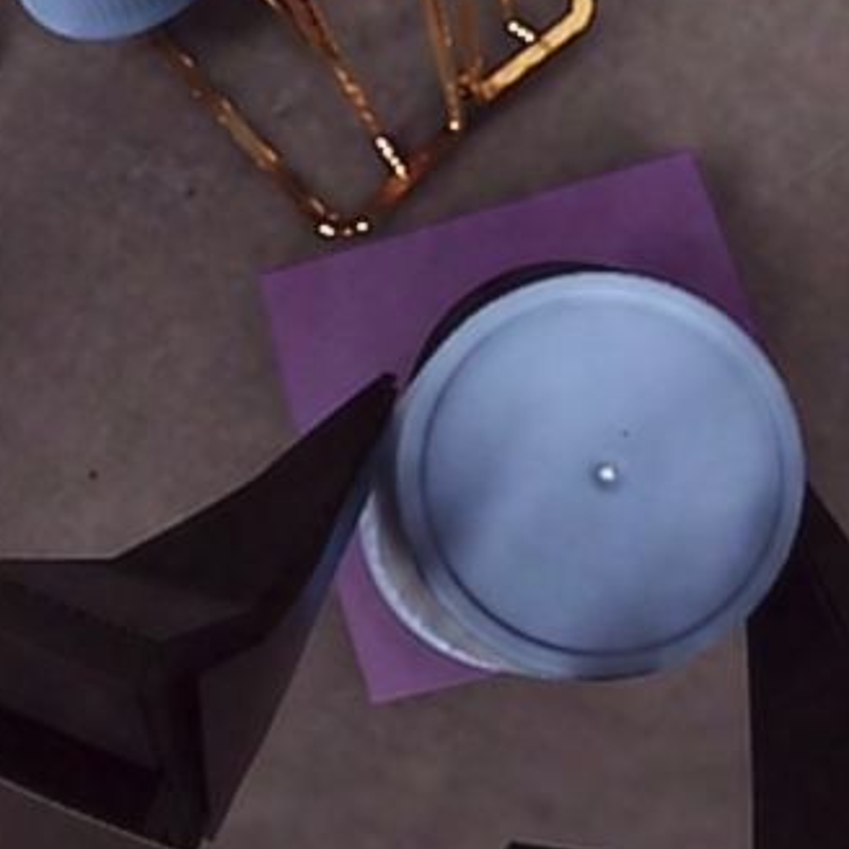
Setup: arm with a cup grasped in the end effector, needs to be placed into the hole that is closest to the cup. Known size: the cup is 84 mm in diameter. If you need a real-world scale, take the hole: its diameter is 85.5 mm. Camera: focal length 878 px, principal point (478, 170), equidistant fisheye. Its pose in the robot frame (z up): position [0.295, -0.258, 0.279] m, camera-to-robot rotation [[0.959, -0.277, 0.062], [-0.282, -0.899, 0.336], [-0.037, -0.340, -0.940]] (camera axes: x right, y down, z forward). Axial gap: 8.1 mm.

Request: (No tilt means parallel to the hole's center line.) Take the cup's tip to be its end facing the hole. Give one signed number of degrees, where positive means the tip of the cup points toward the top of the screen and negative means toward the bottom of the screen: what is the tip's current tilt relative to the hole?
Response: -5
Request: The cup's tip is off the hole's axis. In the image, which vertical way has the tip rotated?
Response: Down
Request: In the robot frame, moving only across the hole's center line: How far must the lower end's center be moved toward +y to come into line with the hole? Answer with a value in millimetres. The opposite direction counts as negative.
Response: 19.8
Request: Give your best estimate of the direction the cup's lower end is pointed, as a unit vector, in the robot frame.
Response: [-0.10, -0.05, -0.99]
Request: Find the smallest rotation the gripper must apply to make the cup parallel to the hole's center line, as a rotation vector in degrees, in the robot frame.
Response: [3, -6, 0]
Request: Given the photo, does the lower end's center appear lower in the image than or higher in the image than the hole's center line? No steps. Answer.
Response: lower
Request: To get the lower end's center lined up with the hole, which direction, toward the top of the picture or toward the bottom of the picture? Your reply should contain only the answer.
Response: up
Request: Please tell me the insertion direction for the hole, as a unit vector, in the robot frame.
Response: [0.00, 0.00, -1.00]
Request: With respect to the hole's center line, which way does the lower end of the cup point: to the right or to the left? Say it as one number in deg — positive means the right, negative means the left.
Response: -5
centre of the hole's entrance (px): (567, 417)
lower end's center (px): (528, 508)
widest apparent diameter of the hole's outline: 321 px
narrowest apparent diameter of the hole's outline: 315 px
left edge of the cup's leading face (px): (360, 506)
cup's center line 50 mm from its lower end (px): (552, 497)
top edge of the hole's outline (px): (563, 260)
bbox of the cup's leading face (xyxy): [360, 348, 690, 671]
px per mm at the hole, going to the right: 3.8
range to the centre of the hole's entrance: 23.4 cm
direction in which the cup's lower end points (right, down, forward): [-0.04, 0.41, 0.91]
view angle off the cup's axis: 6°
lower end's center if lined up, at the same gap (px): (568, 415)
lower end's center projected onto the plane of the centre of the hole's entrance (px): (527, 507)
